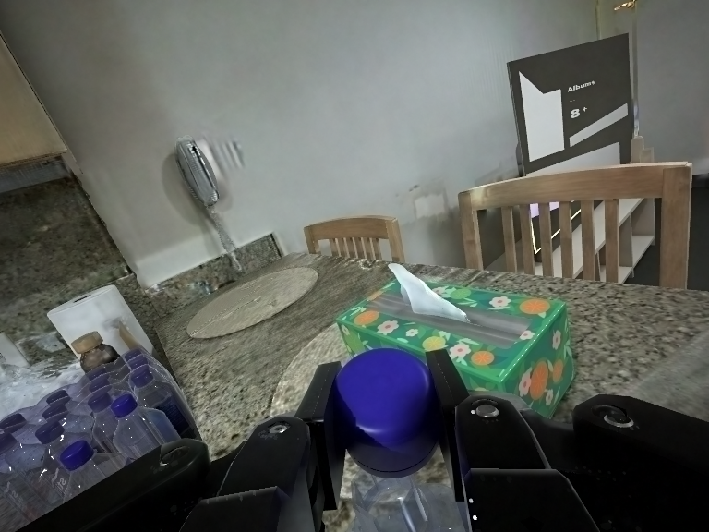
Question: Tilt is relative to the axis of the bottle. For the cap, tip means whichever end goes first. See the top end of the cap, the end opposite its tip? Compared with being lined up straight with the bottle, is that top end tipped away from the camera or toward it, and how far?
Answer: Toward the camera, 16 degrees.
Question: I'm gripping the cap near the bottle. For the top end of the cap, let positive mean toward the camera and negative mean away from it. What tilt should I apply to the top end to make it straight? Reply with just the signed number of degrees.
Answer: -16
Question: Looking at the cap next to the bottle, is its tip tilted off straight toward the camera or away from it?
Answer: Its tip is tilted off away from the camera.
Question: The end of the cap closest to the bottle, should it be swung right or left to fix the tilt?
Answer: It should be swung right.
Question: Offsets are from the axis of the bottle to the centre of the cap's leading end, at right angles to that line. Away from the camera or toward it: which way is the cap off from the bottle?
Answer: toward
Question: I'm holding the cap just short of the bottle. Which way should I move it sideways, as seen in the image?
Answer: Left.
